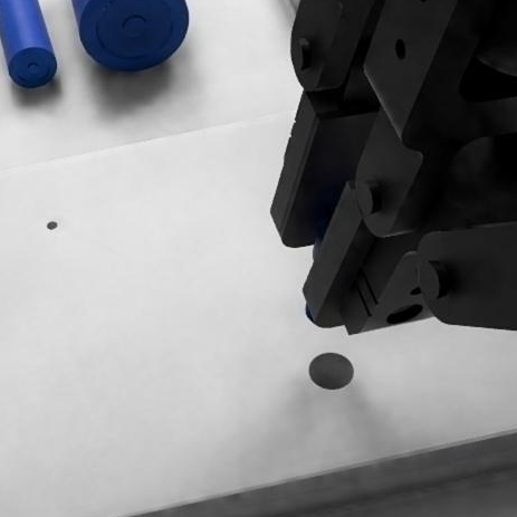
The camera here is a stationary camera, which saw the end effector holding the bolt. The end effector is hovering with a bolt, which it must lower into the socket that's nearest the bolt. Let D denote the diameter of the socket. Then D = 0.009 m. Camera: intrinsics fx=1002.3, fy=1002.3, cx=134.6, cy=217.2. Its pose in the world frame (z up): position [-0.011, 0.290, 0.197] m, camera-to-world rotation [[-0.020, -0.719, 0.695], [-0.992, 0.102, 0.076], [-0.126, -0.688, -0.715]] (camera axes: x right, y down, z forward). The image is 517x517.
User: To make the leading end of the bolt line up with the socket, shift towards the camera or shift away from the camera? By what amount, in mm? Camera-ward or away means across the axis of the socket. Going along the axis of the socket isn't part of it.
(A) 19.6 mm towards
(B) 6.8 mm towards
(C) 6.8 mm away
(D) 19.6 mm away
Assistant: B

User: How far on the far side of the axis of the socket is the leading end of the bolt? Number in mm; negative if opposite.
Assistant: 6.8

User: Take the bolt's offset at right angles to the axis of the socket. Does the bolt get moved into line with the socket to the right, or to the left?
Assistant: right

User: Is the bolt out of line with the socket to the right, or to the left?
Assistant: left

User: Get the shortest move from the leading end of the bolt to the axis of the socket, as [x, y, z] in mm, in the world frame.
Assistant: [-6.9, -0.3, 0.0]

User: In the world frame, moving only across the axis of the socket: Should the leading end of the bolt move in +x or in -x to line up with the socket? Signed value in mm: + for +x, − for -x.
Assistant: -6.9

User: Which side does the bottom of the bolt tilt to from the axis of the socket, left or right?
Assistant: Left

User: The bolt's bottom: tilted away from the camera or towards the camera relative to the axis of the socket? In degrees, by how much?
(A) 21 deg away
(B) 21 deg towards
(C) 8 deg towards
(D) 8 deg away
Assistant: D

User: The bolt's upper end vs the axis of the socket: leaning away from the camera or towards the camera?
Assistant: Towards

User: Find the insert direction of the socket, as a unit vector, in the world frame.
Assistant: [0.00, 0.00, -1.00]
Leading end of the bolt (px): [325, 311]
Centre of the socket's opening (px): [331, 370]
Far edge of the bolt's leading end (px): [325, 294]
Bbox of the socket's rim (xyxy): [309, 353, 353, 388]
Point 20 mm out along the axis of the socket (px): [332, 310]
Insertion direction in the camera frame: [0.13, 0.69, 0.71]
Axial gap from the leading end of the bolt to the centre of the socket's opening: 11.1 mm
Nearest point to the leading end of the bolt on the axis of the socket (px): [331, 338]
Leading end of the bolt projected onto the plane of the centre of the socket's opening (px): [324, 343]
